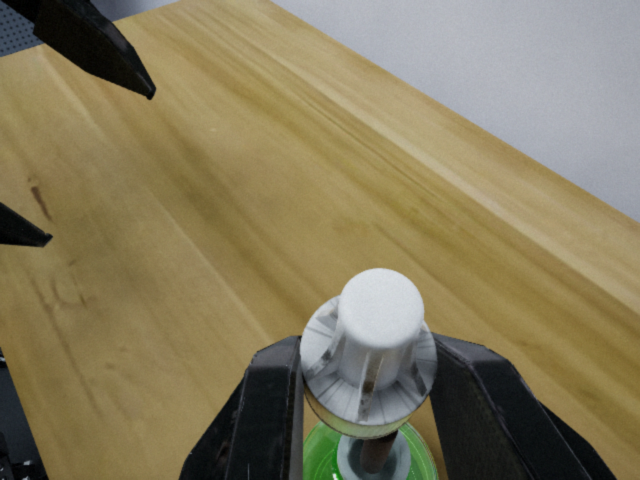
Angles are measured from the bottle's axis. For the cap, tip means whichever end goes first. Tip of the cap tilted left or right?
Left
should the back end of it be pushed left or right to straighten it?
left
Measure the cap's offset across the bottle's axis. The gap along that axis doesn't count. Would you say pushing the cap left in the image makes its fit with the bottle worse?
Yes
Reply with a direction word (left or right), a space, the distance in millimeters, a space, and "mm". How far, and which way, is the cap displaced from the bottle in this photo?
left 8 mm
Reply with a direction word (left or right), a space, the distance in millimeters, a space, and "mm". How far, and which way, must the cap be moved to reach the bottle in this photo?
right 8 mm
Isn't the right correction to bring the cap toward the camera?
Yes
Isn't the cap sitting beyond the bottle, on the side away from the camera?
Yes
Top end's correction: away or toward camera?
away
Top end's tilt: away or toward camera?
toward
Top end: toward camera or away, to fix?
away
